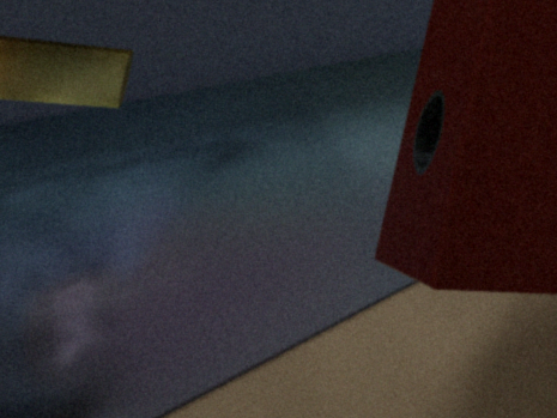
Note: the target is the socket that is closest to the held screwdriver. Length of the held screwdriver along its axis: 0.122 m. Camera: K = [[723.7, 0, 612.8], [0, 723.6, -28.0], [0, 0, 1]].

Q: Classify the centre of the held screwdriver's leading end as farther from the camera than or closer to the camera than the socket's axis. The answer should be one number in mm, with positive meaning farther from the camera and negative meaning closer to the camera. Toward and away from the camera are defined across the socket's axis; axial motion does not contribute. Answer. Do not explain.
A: 0.5
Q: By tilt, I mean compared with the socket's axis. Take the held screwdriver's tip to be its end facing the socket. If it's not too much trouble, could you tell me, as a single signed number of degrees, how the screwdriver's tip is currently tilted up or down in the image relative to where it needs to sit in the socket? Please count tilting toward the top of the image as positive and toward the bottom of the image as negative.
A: +5°
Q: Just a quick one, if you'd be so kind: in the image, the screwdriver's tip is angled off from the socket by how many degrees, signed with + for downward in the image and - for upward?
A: -5°
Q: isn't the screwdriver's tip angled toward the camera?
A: yes
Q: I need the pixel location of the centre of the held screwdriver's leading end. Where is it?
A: [128, 79]
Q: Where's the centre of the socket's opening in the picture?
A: [428, 131]
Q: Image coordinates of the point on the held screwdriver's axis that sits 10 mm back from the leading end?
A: [16, 68]
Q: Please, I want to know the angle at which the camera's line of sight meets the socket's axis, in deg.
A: 65 deg
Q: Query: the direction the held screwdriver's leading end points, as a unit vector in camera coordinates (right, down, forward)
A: [0.81, 0.20, 0.55]
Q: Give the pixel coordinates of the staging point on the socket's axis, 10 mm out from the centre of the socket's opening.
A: [360, 119]
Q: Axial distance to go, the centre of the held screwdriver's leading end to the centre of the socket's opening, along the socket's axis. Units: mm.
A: 36.8 mm
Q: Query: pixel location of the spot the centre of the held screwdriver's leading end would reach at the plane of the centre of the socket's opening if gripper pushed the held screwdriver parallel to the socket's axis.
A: [426, 131]
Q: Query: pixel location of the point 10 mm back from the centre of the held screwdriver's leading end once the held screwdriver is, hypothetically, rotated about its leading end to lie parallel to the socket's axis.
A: [19, 60]
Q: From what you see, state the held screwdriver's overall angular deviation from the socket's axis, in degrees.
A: 6 deg
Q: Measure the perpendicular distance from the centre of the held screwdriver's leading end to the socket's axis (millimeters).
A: 0.5 mm
